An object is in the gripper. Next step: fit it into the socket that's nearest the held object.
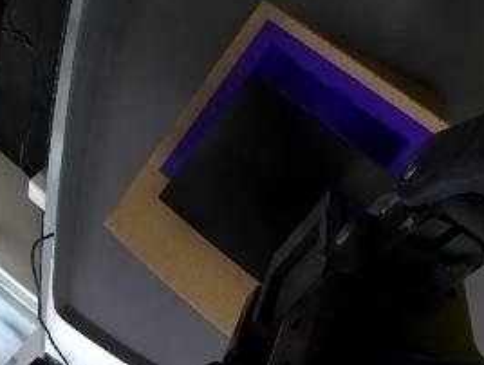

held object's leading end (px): (274, 189)
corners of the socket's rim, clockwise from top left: (271, 42), (412, 141), (311, 273), (180, 168)
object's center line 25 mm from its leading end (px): (263, 211)
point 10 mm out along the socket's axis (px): (286, 159)
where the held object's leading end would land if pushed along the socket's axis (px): (280, 186)

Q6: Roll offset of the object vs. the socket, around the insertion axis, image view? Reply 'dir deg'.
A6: cw 2

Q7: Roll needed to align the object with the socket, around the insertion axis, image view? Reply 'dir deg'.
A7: ccw 2

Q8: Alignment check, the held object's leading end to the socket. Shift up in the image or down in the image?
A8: up

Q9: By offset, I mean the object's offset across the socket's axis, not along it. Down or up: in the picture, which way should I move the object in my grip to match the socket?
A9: up

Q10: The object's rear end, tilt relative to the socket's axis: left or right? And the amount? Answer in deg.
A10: 6° right

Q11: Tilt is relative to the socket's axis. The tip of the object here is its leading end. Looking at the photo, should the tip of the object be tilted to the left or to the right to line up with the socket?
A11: To the right.

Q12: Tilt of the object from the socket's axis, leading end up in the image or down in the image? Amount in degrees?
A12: 10° up

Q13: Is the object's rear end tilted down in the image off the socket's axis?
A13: yes
